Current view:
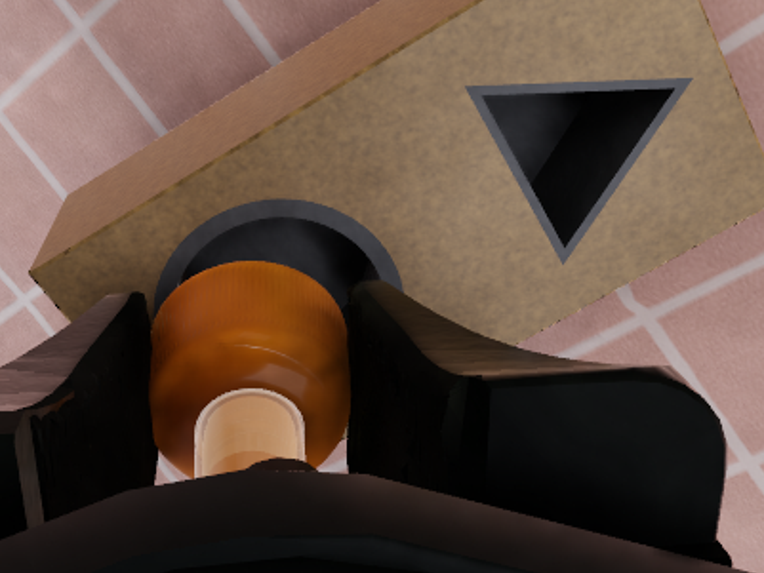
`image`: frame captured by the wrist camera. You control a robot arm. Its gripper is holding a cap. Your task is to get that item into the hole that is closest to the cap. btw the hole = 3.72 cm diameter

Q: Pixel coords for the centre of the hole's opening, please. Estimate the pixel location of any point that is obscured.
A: (280,315)
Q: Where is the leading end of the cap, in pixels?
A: (249,342)
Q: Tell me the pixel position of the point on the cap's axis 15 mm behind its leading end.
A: (249,398)
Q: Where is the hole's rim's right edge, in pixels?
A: (386,311)
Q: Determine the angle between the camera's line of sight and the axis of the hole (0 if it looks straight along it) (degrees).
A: 29
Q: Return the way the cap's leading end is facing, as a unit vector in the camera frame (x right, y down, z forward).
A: [-0.08, -0.46, 0.89]
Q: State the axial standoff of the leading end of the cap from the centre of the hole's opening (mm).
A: 9.3
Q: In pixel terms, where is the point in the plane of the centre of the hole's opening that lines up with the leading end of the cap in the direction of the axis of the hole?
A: (249,315)
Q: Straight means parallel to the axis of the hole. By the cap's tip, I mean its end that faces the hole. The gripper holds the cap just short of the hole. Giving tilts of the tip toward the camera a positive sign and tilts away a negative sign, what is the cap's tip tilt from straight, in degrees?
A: +4°
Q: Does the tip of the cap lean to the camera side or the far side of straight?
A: It leans to the camera side, by 4°.
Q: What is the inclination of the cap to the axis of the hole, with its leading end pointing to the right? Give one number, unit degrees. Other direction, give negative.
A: 1
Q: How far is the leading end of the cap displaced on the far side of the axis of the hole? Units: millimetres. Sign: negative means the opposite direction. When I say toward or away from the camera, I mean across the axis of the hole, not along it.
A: -0.3
